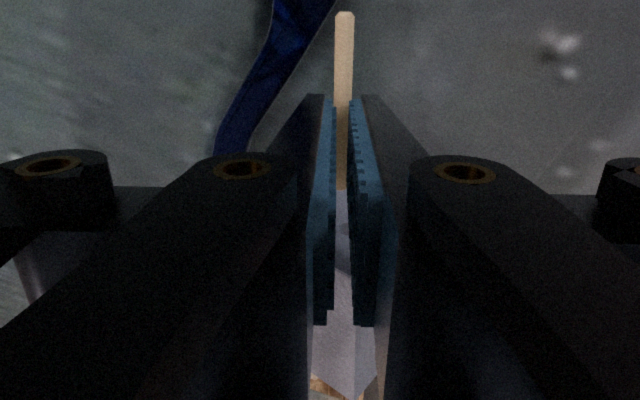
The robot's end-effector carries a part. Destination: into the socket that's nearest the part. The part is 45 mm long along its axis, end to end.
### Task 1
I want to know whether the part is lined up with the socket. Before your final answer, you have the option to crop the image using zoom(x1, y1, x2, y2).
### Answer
zoom(270, 50, 470, 250)
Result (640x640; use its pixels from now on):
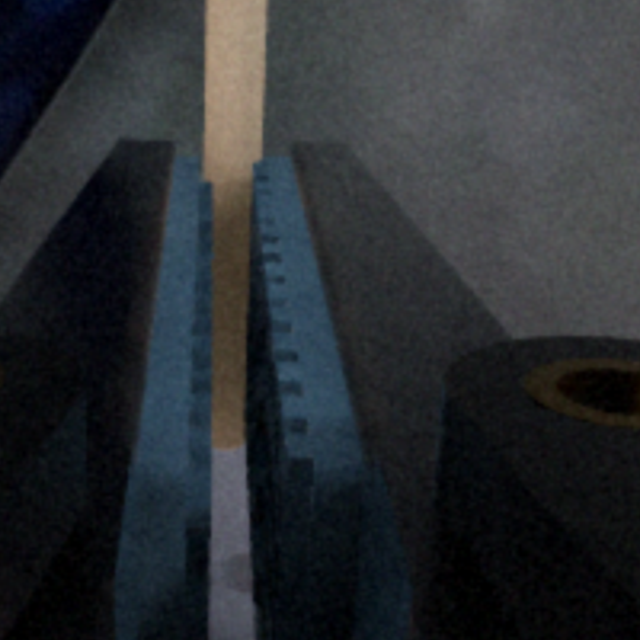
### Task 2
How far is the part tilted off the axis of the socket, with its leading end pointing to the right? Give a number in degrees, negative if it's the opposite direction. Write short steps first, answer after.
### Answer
Leading end at (225, 443)
30 mm back along its center line: (234, 87)
If it were straight, that would be at (224, 95)
The difference has a component of 9.4 px to the right
At about 13.2 px/mm, that's 9.4 / 13.2 = 0.7 mm
Its back end leans asin(0.7 / 30) = 1° that way, so its leading end points to the left
Final answer: -1
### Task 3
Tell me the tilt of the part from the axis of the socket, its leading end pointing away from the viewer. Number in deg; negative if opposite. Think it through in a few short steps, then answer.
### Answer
If it were straight, the part would be seen about 61° from end-on
It's seen about 65° from end-on
Its back end leans 65 - 61 = 4° away from the viewer, so its leading end points toward the viewer
Final answer: -4
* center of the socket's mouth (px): (255, 572)
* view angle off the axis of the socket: 55 degrees
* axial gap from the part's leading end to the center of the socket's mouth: 13.6 mm
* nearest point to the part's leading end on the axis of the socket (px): (256, 443)
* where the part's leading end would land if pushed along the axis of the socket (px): (225, 572)
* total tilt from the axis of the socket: 5 degrees
